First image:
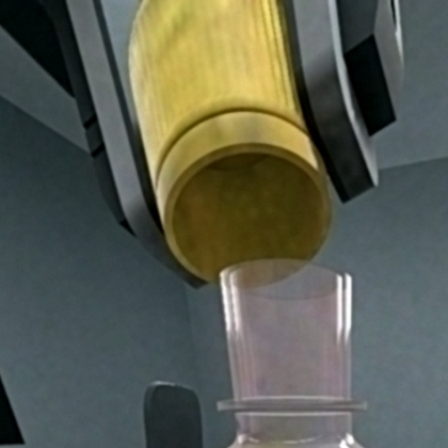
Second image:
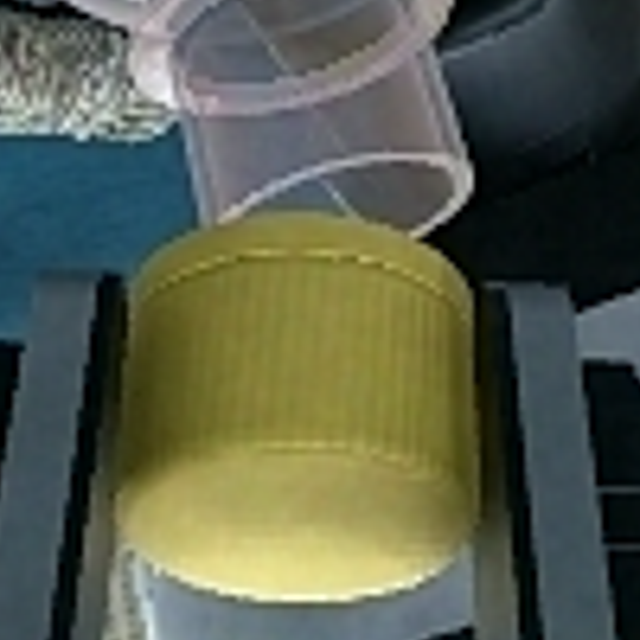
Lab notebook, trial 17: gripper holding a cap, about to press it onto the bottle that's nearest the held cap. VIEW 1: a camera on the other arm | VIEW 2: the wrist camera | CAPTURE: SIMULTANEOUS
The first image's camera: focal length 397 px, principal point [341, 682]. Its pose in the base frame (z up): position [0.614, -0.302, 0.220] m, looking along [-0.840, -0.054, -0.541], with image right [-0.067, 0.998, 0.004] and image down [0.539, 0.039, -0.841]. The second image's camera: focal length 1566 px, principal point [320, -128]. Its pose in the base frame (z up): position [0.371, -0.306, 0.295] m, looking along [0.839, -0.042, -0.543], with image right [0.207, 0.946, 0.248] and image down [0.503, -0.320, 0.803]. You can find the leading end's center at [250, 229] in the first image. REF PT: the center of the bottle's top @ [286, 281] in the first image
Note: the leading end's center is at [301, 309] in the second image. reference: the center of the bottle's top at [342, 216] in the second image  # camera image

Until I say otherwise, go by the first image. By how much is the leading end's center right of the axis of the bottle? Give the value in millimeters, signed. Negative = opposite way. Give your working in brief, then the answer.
Leading end at [250, 229], bottle at [286, 281]
Gap along the axis ≈ 6.7 mm
Pushed straight on, it lands at [254, 280]
Its miss has a component of 31.6 px left
Scale that way ≈ 5.23 px/mm
Offset = 31.6 / 5.23 = 6.0 mm
=> -6.0
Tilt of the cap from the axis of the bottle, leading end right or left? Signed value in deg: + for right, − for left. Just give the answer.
9
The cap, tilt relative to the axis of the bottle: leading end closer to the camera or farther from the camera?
closer
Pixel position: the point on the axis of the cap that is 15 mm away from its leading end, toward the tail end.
[229, 120]
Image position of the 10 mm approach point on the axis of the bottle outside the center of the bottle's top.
[282, 204]
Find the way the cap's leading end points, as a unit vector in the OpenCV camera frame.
[0.19, 0.94, 0.28]
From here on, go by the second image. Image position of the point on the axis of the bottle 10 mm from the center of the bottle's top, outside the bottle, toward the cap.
[371, 321]
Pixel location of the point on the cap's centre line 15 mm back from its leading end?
[296, 471]
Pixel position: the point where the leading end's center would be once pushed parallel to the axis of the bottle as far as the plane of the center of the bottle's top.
[283, 240]
